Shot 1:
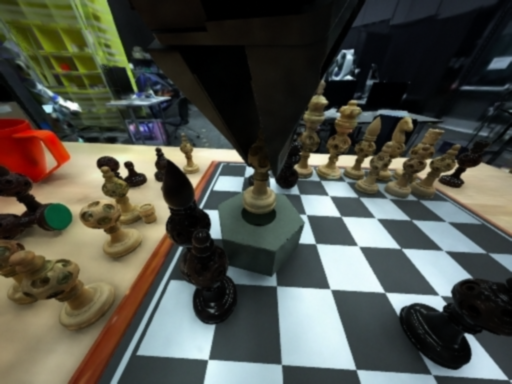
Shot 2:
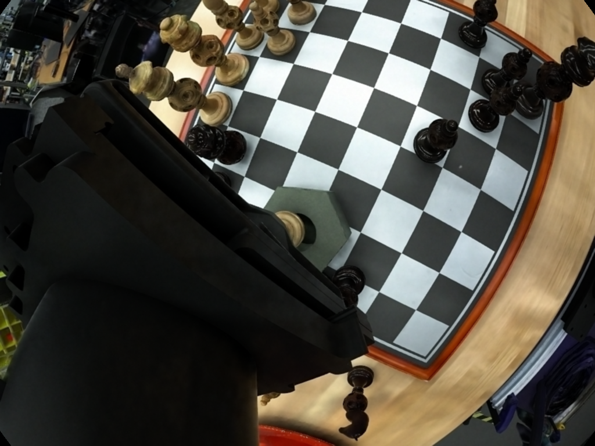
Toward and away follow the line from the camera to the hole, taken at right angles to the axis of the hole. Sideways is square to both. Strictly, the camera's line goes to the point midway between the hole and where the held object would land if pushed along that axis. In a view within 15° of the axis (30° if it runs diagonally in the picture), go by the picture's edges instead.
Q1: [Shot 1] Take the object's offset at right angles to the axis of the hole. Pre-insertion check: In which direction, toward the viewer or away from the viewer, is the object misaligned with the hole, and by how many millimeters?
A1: Away from the viewer, 6.8 mm
